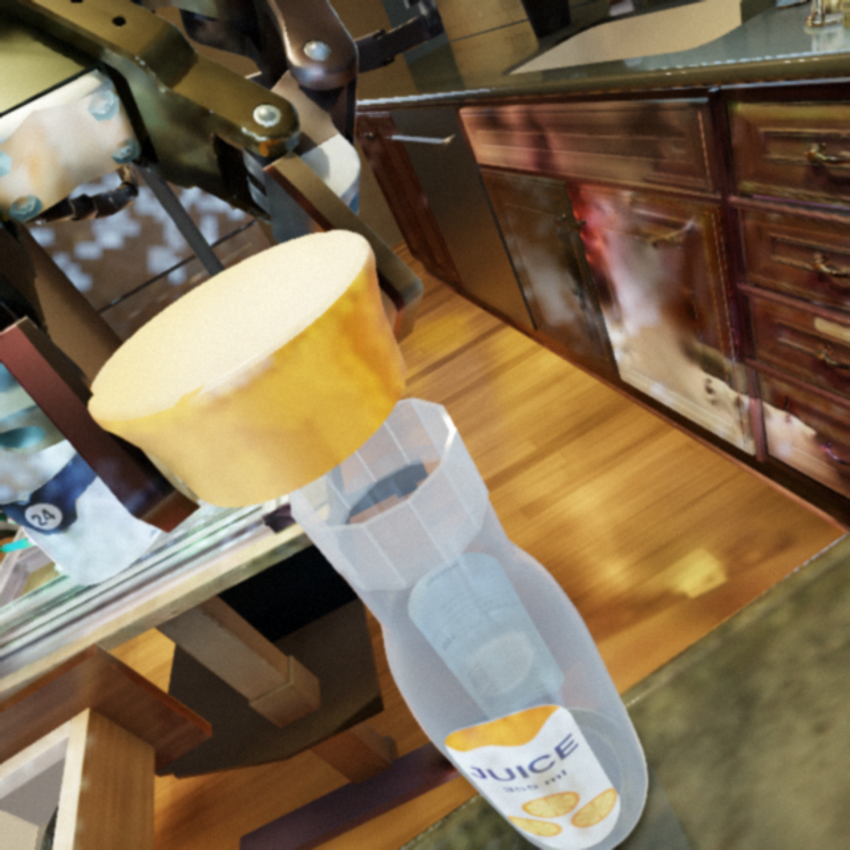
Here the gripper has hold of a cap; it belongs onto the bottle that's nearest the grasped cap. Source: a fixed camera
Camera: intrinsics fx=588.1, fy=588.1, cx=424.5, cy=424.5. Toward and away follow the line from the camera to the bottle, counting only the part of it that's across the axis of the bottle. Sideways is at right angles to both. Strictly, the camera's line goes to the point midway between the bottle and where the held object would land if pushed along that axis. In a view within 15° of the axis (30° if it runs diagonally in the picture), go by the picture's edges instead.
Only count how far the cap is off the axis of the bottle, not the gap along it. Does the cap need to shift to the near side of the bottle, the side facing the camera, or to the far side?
far

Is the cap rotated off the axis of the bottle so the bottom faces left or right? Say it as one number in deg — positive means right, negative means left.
0.1

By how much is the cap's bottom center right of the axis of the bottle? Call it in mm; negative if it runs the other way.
-7
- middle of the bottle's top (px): (369, 458)
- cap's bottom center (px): (298, 416)
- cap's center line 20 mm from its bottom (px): (236, 329)
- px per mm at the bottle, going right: 4.5
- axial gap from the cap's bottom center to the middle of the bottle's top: 22 mm
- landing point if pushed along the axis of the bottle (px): (353, 494)
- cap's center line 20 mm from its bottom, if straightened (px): (236, 329)
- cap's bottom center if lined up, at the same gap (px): (318, 381)
